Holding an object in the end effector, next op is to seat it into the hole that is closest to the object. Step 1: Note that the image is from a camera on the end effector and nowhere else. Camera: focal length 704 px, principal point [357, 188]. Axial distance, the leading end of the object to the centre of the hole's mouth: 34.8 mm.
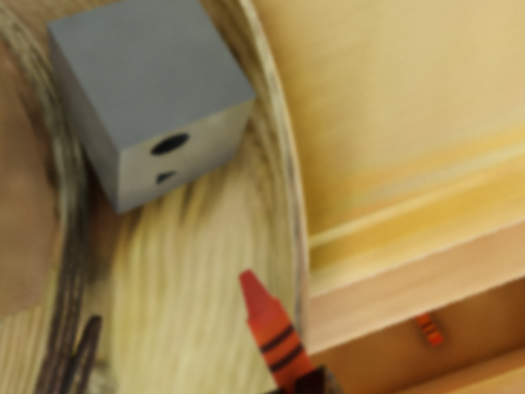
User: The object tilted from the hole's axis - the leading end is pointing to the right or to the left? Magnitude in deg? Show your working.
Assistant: Leading end at [243, 270]
20 mm back along its center line: [283, 351]
If it were straight, that would be at [289, 348]
The difference has a component of 6.4 px to the left
At about 4.64 px/mm, that's 6.4 / 4.64 = 1.4 mm
Its back end leans asin(1.4 / 20) = 4° that way, so its leading end points to the right
So: right, 4 degrees
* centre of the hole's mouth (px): [170, 144]
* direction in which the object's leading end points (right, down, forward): [-0.46, -0.88, 0.11]
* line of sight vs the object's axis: 85 degrees
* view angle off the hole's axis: 69 degrees
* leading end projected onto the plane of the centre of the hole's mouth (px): [169, 143]
